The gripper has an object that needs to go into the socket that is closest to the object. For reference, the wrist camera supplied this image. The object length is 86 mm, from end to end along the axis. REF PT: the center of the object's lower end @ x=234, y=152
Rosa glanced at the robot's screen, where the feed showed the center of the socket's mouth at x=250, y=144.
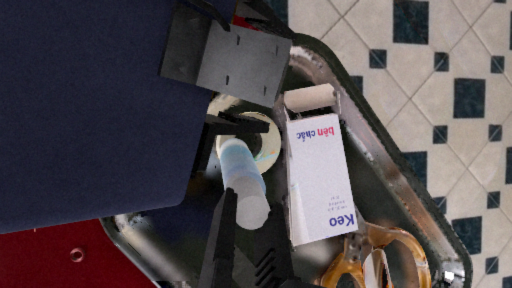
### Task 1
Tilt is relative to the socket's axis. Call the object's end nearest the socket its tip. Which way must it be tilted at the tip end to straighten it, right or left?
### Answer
left
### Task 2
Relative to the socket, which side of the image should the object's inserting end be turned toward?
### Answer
Left
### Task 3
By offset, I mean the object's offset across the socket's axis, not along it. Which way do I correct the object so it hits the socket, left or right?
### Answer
right
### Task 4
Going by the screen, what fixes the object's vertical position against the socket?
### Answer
Bring it higher
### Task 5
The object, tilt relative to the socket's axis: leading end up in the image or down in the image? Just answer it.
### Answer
up
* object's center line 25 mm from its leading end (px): x=237, y=164
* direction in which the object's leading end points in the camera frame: [-0.16, -0.28, 0.94]
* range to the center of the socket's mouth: 22.5 cm
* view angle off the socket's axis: 14°
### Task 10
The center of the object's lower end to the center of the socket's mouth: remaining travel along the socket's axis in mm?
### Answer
Unclear when looking along the axis: about 1 to 24 mm. A look from the side would settle it.
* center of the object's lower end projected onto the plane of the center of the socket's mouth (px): x=232, y=151
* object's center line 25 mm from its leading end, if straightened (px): x=241, y=155
